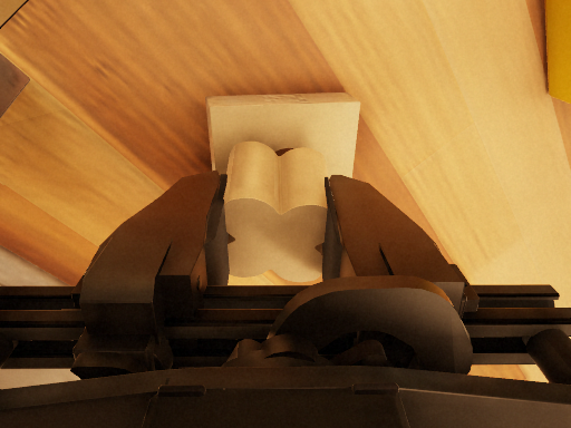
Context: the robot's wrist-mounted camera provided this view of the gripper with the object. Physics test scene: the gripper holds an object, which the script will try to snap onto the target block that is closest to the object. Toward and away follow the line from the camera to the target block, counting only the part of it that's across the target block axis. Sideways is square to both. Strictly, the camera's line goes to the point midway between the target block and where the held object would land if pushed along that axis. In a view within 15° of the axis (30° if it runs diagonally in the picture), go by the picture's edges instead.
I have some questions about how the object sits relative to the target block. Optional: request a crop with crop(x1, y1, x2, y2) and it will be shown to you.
crop(90, 0, 440, 350)
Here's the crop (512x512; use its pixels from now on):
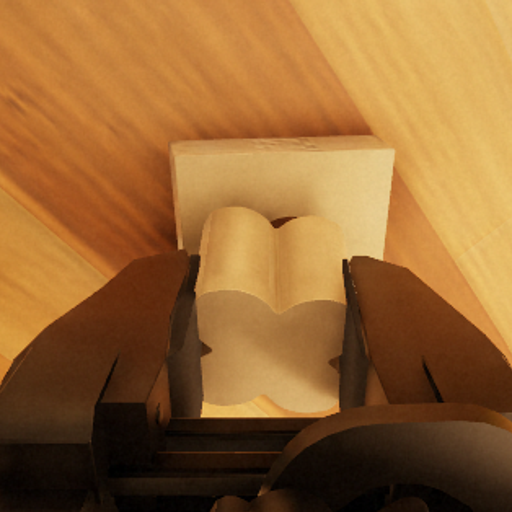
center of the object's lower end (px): (269, 267)
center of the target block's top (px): (288, 255)
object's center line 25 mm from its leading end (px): (270, 351)
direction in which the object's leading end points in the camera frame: [-0.03, -0.61, 0.79]
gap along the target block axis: 5.3 mm
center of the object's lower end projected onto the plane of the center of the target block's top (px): (263, 254)
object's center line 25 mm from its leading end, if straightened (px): (308, 339)

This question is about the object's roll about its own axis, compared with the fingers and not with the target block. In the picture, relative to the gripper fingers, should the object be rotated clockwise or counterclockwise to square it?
It should be rotated counterclockwise.

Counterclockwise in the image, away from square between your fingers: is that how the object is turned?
No

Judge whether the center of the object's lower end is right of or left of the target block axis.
left

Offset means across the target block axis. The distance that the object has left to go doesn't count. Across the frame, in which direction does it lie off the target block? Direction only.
left

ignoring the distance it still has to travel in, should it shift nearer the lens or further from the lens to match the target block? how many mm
further from the lens, 3.1 mm

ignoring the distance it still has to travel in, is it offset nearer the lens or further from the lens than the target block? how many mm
nearer the lens, 3.1 mm

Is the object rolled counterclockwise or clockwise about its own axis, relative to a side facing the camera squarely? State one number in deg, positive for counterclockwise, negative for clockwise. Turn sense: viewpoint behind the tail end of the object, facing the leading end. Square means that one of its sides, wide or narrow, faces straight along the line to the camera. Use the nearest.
-8

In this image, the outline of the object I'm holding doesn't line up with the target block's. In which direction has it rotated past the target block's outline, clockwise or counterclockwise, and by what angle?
Clockwise, 7°.

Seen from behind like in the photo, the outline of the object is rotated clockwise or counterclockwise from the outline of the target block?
clockwise

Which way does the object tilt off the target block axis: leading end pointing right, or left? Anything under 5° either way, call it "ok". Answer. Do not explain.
right

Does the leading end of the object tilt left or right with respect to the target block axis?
right
